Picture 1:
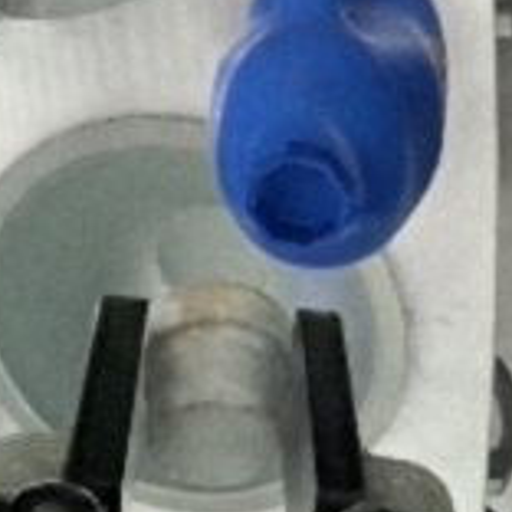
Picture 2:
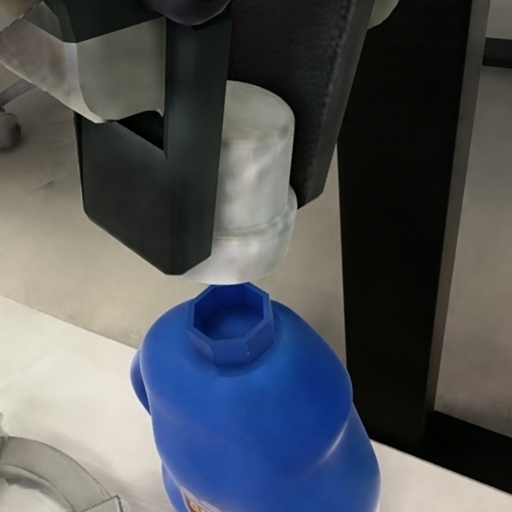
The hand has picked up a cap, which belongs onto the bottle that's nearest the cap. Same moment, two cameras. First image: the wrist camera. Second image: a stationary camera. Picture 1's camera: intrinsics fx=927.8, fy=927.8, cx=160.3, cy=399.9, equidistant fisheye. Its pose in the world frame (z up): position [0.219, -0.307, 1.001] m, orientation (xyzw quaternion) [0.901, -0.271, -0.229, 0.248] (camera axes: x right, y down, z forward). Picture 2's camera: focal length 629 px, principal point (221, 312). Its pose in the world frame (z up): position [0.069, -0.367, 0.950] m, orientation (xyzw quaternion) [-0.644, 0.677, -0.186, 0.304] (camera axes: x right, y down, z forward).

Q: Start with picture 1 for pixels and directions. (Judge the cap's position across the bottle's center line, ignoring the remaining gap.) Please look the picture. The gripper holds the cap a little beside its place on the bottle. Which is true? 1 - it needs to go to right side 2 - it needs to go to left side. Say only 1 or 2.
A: 1
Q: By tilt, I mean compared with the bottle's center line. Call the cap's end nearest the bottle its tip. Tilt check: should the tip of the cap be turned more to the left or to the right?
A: right
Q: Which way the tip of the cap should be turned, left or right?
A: It should be turned to the right.
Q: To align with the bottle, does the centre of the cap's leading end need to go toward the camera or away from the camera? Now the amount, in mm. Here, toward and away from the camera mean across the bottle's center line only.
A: Toward, 11.8 mm
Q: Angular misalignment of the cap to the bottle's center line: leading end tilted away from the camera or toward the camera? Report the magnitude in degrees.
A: Toward, 5°
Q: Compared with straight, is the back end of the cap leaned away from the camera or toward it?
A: Away from the camera
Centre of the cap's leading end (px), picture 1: (216, 338)
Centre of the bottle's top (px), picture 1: (297, 205)
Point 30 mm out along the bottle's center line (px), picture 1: (267, 281)
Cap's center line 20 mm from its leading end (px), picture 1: (213, 429)
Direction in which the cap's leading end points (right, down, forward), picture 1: [0.07, -0.70, 0.71]
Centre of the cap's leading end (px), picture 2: (216, 237)
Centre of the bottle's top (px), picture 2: (228, 311)
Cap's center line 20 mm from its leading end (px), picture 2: (226, 130)
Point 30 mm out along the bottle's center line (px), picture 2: (202, 207)
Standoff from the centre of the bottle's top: 32.9 mm
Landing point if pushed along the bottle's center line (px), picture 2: (244, 352)
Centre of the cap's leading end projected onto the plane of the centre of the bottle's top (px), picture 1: (256, 249)
